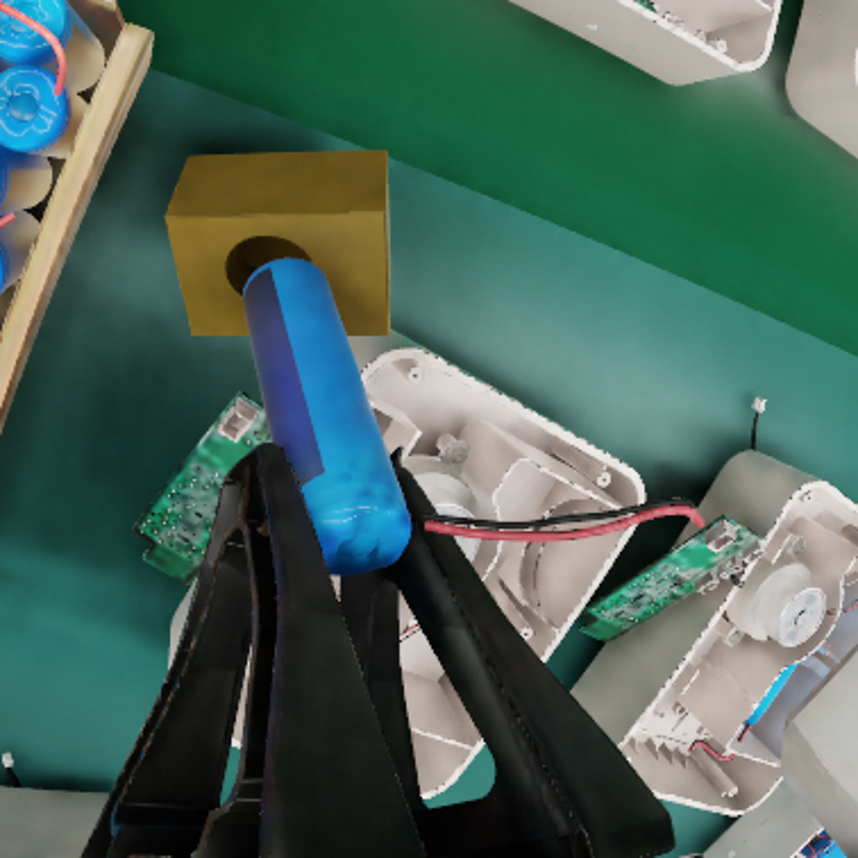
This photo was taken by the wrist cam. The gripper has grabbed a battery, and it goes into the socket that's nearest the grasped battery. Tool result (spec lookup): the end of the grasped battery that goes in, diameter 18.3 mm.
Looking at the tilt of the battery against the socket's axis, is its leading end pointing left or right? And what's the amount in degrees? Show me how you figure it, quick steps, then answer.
Leading end at (285, 291)
50 mm back along its center line: (335, 472)
If it were straight, that would be at (253, 485)
The difference has a component of 77.9 px right
At about 6.06 px/mm, that's 77.9 / 6.06 = 12.9 mm
Its back end leans asin(12.9 / 50) = 15° that way, so its leading end points left
Answer: 15° left
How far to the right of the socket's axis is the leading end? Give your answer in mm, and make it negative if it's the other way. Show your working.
Leading end at (285, 291), socket at (269, 272)
Gap along the axis ≈ 2.9 mm
Pushed straight in, it lands at (286, 283)
Its miss has a component of 18.4 px right
Scale that way ≈ 4.74 px/mm
Offset = 18.4 / 4.74 = 3.9 mm
Answer: 3.9
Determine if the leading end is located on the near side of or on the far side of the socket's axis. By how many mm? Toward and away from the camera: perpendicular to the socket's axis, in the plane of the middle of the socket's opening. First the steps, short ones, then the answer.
Leading end at (285, 291), socket at (269, 272)
Gap along the axis ≈ 2.9 mm
Pushed straight in, it lands at (286, 283)
Its miss has a component of 7.7 px to the far side
Scale that way ≈ 3.64 px/mm
Offset = 7.7 / 3.64 = 2.1 mm
Answer: 2.1 mm to the far side
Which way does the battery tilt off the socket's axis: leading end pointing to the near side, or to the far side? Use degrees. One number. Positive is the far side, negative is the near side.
6
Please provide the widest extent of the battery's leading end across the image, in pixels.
87
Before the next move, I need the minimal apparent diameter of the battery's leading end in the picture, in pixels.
68
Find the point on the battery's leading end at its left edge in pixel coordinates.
(241, 290)
